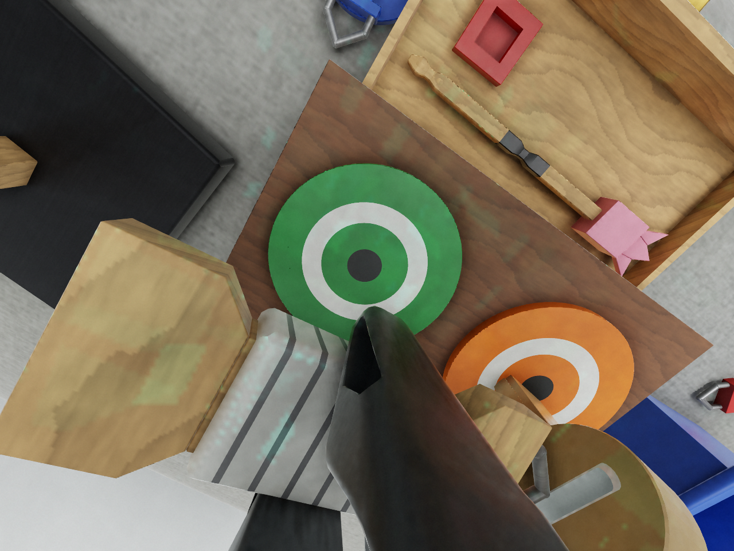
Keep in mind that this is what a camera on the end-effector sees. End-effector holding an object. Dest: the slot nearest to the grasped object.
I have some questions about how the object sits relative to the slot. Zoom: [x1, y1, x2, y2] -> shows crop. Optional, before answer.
[480, 361, 670, 551]
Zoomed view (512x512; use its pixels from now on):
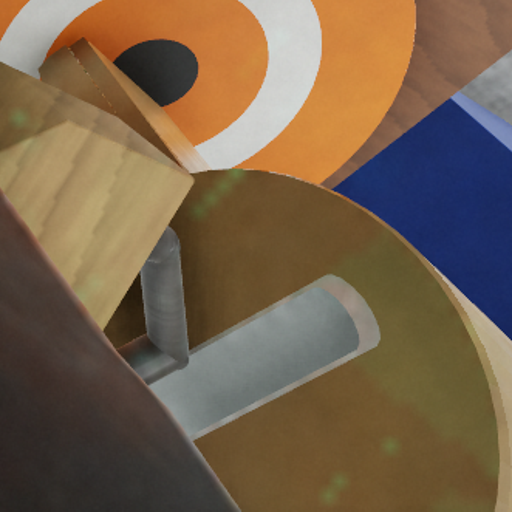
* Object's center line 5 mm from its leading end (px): (141, 338)
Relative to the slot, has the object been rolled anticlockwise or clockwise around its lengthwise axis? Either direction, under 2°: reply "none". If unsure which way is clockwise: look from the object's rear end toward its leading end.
Anticlockwise
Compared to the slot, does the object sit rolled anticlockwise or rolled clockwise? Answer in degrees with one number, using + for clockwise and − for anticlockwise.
-19
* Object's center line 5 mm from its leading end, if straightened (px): (144, 323)
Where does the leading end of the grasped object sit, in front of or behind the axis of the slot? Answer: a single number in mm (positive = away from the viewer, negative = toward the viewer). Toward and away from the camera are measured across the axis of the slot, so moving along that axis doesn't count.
2.7
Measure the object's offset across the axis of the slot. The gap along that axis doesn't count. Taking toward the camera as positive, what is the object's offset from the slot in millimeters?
-2.7 mm
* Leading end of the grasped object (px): (179, 351)
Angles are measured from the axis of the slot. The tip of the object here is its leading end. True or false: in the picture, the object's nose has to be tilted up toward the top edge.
False
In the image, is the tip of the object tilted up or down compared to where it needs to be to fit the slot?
up
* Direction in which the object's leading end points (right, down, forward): [0.82, 0.45, 0.35]
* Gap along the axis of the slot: 2.3 mm
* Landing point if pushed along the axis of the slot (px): (195, 364)
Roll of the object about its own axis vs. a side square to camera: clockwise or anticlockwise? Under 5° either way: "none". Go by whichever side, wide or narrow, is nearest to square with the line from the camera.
Clockwise
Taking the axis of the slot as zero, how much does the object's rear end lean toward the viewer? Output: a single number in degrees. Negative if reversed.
4
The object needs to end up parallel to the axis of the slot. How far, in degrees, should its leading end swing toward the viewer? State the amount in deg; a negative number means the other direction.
4
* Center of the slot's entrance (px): (231, 372)
